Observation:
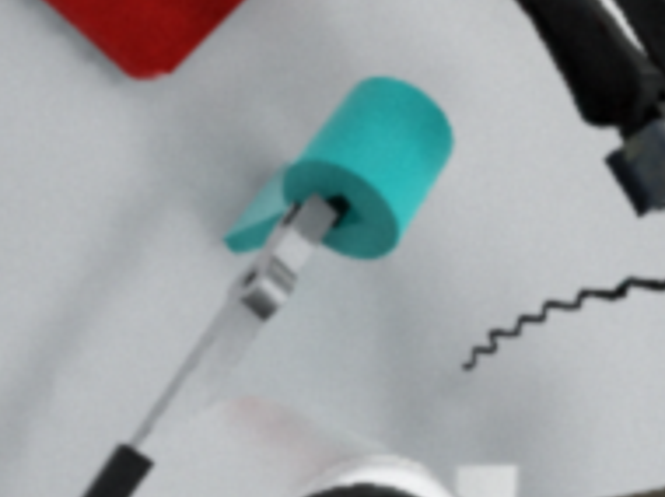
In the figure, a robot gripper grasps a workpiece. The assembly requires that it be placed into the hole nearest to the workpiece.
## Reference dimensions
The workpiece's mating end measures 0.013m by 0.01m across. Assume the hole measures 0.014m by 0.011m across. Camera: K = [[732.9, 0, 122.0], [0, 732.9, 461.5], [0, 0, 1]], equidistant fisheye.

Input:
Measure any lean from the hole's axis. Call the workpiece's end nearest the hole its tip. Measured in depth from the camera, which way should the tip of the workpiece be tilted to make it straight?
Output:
Away from the camera
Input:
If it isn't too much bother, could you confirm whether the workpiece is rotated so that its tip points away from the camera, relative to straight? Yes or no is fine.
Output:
No
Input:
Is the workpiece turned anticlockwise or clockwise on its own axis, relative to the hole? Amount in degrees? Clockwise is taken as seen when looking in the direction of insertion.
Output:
Hard to tell from this view: probably between 24° clockwise and 9° anticlockwise. A closer look or another angle would help.
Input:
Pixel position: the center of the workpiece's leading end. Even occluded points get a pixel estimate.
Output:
(315, 207)
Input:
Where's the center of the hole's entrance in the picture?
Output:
(338, 212)
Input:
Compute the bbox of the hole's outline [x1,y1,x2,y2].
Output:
[312, 193, 364, 229]
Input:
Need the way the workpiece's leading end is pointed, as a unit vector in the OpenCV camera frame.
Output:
[0.57, -0.82, 0.10]
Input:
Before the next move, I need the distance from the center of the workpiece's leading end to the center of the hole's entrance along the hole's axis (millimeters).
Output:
2.1 mm
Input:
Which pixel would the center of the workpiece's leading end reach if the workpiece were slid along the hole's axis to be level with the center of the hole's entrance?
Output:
(318, 203)
